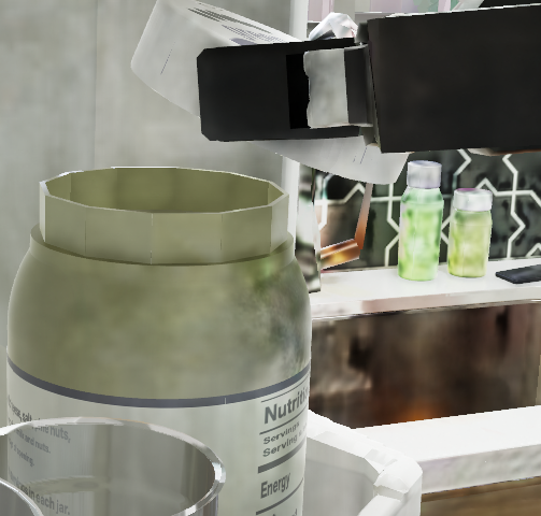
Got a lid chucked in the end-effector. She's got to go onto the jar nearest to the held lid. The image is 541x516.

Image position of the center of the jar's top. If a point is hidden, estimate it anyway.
(164, 187)
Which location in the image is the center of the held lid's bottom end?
(265, 120)
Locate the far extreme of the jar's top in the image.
(168, 166)
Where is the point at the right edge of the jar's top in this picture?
(287, 190)
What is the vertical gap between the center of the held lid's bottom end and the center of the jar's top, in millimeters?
21.2 mm
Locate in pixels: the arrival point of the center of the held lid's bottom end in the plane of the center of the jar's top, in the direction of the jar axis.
(262, 200)
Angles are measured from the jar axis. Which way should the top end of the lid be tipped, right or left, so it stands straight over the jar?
It should be tipped left.
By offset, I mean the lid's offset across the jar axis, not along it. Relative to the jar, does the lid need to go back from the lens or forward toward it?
Back from the lens, 14.4 mm.
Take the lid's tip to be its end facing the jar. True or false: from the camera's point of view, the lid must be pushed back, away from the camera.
True
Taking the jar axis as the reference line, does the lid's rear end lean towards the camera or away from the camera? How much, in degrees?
Towards, 4°
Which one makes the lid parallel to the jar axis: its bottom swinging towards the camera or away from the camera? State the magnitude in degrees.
Towards, 4°
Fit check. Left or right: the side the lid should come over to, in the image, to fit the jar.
Left
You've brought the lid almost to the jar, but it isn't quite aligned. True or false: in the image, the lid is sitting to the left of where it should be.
False
